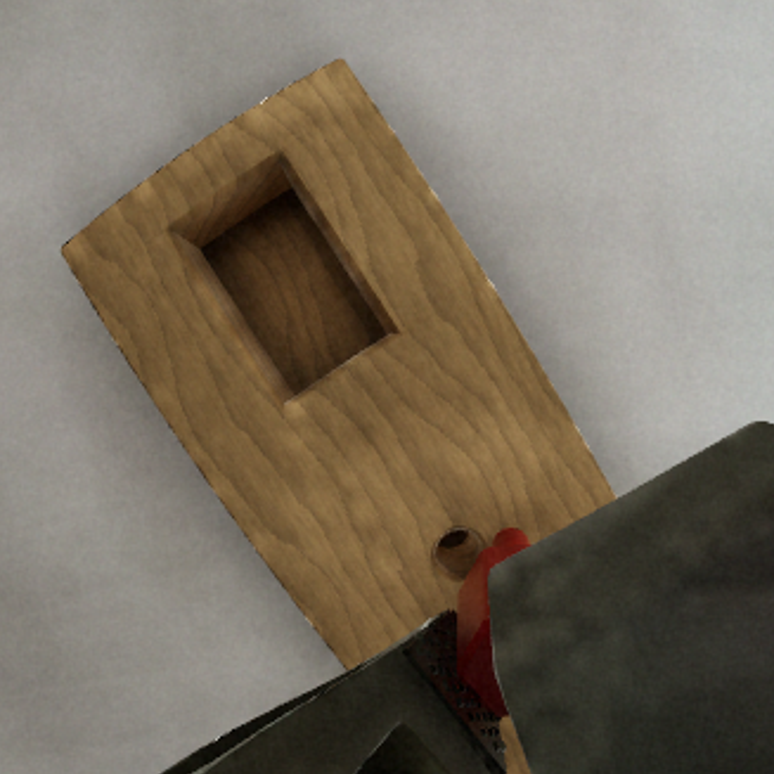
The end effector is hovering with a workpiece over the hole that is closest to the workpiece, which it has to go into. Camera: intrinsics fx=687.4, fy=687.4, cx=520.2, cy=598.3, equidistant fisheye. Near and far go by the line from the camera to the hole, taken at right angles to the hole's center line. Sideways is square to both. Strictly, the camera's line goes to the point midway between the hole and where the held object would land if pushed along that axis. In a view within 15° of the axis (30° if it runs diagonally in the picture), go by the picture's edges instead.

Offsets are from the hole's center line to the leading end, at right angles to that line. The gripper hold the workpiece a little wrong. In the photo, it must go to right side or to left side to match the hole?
Left side
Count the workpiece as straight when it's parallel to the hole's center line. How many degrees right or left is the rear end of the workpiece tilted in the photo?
11° left.
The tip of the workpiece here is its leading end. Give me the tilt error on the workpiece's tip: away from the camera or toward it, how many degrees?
Toward the camera, 7°
